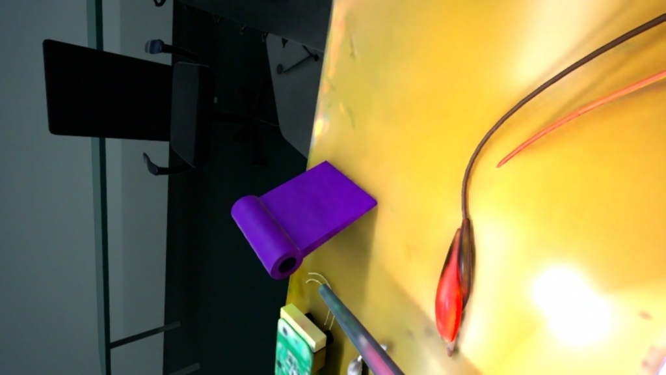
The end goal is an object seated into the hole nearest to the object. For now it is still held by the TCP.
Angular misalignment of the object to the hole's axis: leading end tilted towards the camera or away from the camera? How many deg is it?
towards, 7 degrees
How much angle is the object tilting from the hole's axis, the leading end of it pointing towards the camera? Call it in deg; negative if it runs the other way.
7
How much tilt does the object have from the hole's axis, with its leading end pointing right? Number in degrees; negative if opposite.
0
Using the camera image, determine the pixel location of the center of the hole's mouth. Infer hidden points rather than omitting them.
(287, 265)
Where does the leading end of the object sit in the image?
(321, 287)
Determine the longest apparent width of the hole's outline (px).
22 px
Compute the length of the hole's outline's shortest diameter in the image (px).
11 px
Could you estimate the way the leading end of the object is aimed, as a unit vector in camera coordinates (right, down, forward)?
[-0.61, -0.59, 0.53]
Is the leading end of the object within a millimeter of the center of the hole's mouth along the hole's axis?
no
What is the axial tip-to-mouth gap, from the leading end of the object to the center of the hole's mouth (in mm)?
21 mm
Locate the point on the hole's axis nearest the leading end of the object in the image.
(308, 294)
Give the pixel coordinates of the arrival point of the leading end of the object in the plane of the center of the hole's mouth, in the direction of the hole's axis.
(300, 259)
